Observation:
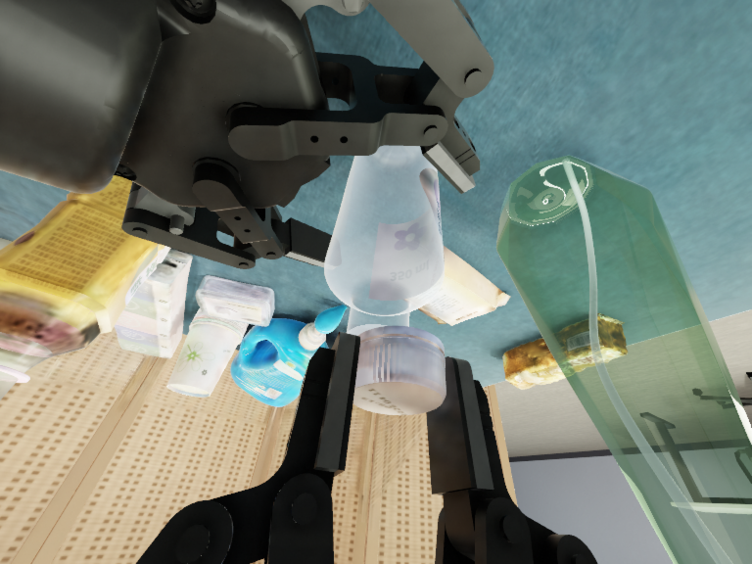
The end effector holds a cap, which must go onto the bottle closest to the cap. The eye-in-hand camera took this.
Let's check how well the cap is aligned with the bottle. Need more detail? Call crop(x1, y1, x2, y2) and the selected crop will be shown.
crop(290, 250, 480, 440)
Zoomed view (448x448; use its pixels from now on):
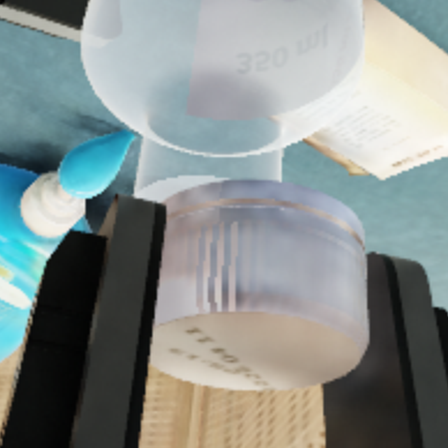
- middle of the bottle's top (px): [205, 213]
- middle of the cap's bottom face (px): [252, 238]
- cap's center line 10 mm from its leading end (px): [252, 302]
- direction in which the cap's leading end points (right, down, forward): [0.06, -0.75, 0.66]
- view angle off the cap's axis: 61.9°
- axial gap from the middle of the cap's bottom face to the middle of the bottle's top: 8.0 mm
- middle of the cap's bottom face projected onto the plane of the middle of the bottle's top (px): [253, 191]

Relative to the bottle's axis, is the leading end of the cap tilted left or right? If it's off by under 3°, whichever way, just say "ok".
ok

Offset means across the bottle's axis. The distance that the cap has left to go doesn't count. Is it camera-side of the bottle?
Yes.

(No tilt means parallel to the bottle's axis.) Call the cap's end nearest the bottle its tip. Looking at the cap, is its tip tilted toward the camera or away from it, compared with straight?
away
